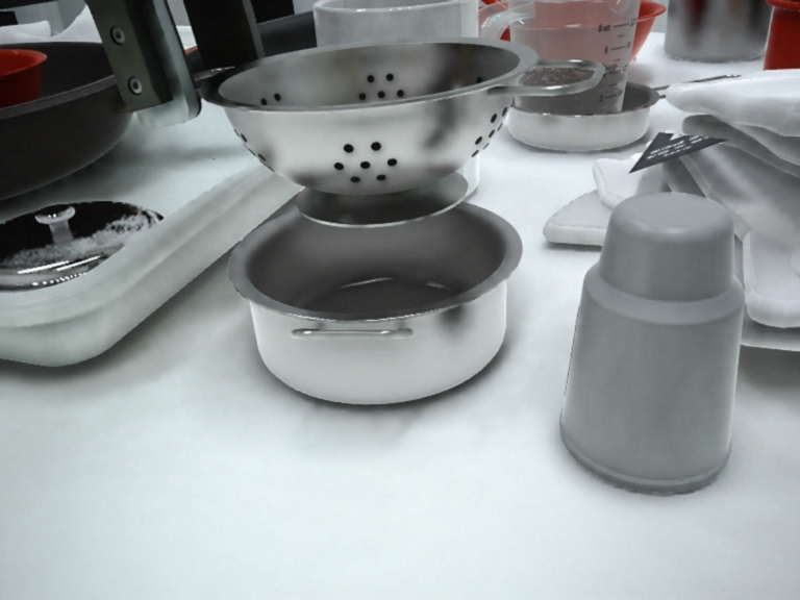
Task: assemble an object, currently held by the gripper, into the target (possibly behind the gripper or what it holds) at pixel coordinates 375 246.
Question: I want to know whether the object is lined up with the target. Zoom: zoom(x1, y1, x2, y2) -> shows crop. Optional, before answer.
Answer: zoom(170, 10, 650, 490)
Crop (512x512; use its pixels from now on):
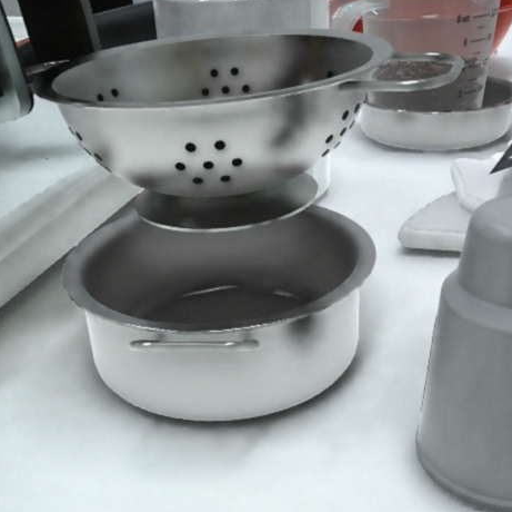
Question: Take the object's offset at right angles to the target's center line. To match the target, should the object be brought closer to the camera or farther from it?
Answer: Farther
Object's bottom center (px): [226, 195]
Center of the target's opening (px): [218, 252]
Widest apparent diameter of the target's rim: 282 px
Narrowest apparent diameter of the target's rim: 118 px
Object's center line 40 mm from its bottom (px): [212, 61]
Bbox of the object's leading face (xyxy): [134, 166, 317, 232]
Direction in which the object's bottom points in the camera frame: [0.08, 0.88, 0.48]
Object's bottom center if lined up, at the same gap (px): [213, 193]
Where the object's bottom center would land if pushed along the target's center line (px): [230, 255]
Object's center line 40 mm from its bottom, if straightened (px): [215, 60]
